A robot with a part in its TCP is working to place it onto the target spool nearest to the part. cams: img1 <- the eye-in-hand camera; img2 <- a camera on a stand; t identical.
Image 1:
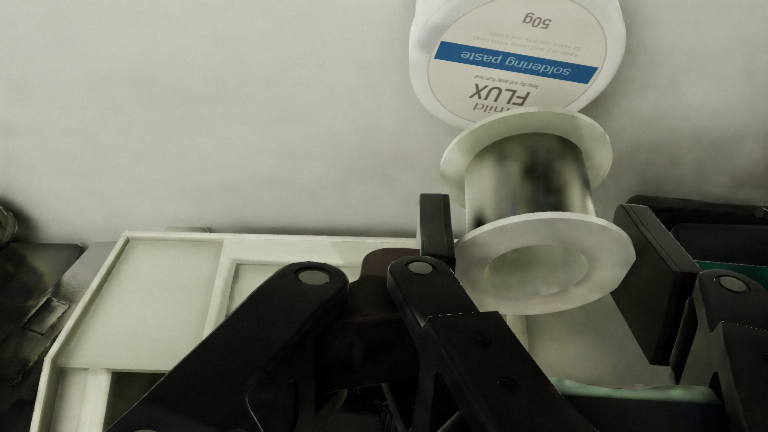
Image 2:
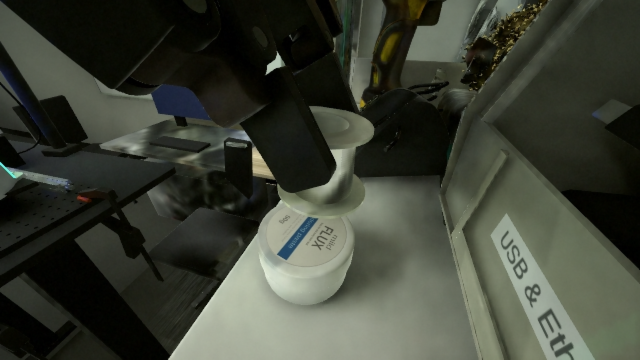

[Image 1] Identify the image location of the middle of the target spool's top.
[514, 66]

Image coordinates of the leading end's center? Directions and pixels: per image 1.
[523, 166]

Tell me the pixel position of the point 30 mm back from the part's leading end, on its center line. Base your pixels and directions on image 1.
[533, 263]

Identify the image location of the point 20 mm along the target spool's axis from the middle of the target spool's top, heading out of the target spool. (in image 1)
[520, 116]

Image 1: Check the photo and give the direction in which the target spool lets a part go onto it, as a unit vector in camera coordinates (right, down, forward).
[0.04, -0.80, 0.60]

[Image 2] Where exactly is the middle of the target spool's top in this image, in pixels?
[306, 229]

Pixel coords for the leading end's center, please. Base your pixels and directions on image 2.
[321, 187]

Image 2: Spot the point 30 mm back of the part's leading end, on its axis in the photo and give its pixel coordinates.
[324, 129]

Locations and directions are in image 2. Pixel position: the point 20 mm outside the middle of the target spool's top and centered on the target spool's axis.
[305, 201]

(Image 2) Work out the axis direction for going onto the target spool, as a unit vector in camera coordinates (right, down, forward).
[-0.02, 0.83, 0.55]

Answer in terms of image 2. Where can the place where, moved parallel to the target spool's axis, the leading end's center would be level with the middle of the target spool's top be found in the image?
[319, 230]

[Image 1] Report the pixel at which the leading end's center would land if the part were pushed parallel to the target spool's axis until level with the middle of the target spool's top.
[514, 87]

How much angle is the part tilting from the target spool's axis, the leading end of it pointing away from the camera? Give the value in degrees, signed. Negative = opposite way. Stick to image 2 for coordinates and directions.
0

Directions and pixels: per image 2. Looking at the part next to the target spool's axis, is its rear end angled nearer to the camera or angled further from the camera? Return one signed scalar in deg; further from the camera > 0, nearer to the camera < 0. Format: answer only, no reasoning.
0

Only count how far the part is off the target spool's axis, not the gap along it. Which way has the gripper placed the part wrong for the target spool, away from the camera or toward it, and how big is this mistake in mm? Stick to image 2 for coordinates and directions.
Toward the camera, 1.3 mm.

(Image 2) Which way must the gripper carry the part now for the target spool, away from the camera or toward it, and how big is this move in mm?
Away from the camera, 1.3 mm.

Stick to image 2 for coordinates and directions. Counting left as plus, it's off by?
-7.7 mm

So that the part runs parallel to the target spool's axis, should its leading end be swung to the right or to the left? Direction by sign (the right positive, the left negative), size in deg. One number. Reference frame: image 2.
1

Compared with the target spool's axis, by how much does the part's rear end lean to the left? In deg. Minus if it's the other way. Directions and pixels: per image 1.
0
